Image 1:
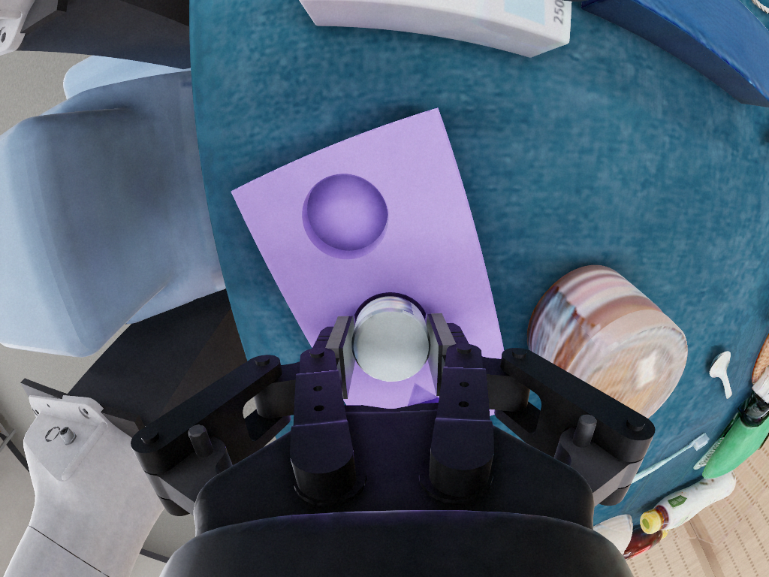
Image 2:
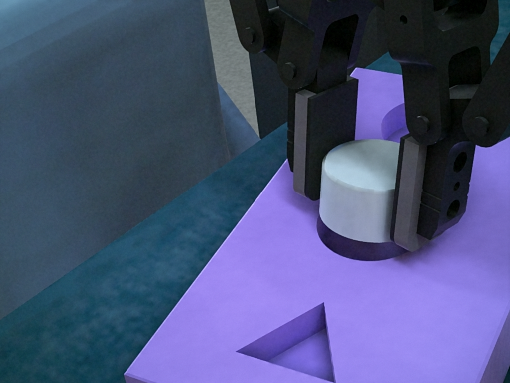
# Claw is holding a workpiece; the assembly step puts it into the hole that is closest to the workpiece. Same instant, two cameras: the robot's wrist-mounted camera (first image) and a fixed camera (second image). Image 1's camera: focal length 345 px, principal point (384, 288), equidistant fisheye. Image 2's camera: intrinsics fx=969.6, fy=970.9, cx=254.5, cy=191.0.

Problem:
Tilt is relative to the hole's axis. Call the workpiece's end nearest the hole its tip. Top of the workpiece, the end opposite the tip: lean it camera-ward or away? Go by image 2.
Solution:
Camera-ward
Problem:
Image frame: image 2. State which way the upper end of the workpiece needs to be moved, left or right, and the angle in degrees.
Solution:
Left, 6.9 degrees
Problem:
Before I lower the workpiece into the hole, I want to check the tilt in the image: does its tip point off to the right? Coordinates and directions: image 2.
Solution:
No
